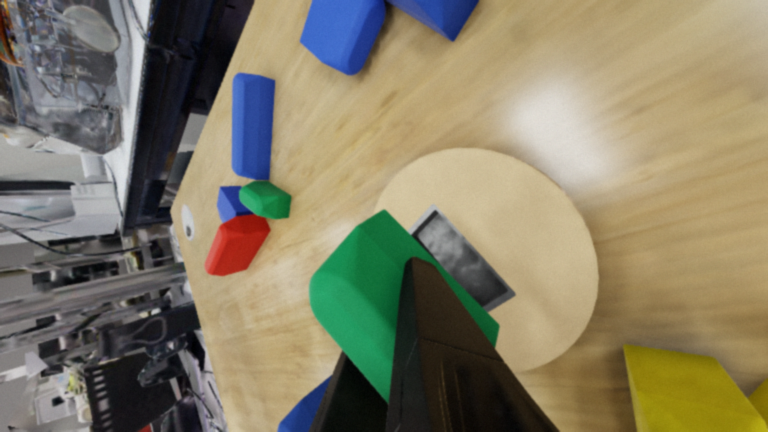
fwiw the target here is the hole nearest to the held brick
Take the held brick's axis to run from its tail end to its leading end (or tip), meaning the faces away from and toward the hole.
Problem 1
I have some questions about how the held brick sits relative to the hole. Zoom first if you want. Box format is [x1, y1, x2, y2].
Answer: [270, 30, 650, 410]
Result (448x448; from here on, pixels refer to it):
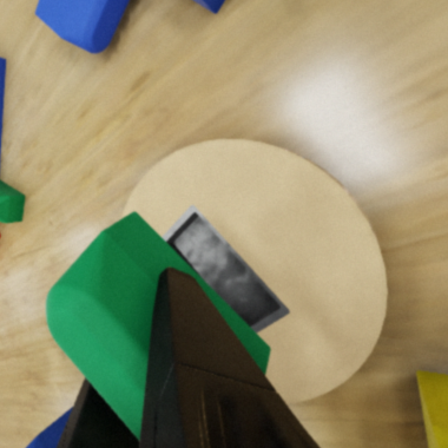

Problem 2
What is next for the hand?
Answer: Tilt the held brick's tail end 5 degrees left and 13 degrees up in the image, pivoting on its leading end. Move the held brick 9.4 mm left and 10.4 mm down in the image. Then slide it straight in.

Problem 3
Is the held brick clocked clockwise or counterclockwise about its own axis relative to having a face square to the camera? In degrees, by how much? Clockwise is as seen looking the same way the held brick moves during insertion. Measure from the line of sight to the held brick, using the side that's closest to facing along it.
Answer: 11 degrees clockwise
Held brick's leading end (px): [173, 297]
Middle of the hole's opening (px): [214, 273]
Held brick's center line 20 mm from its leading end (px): [146, 332]
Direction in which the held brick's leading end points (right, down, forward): [0.52, -0.35, 0.78]
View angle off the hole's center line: 28 degrees
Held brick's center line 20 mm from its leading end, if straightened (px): [141, 318]
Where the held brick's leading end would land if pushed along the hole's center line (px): [231, 258]
